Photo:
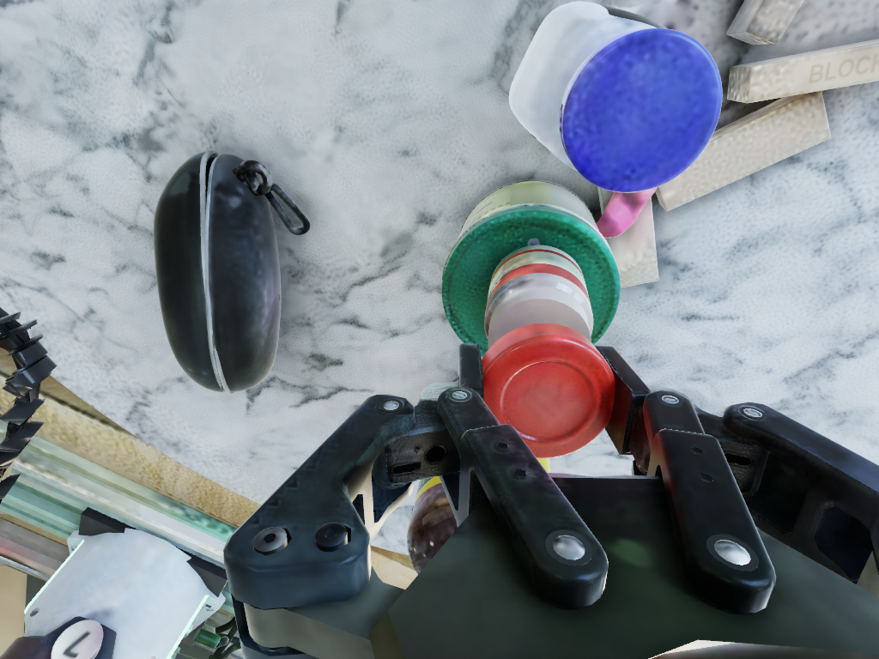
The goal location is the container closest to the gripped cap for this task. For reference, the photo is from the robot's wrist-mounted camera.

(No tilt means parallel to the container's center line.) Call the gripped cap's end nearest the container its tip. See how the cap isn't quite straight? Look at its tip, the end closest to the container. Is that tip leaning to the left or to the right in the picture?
Left
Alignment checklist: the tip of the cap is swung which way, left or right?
left
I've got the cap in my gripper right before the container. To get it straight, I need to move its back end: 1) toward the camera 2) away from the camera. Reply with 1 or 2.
2
